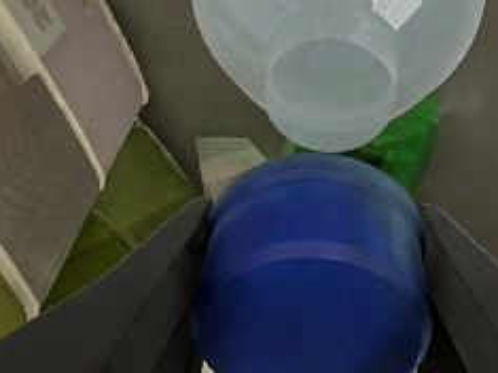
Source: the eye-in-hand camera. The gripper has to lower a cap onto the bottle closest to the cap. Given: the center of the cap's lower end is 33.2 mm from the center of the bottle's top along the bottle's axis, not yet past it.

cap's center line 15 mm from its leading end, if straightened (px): (310, 315)
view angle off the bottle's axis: 31°
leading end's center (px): (315, 243)
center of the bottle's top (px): (329, 98)
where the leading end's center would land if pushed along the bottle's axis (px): (324, 130)
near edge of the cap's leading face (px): (322, 152)
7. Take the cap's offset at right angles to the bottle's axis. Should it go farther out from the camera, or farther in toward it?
Farther in toward the camera, 7.6 mm.
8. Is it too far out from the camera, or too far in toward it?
Too far out from the camera, 7.6 mm.
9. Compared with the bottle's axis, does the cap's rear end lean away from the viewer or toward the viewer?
toward
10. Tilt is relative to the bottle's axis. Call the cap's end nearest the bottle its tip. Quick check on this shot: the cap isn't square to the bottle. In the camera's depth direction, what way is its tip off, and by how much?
Away from the camera, 2°
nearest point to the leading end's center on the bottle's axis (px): (321, 207)
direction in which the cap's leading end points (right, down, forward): [0.01, -0.51, 0.86]
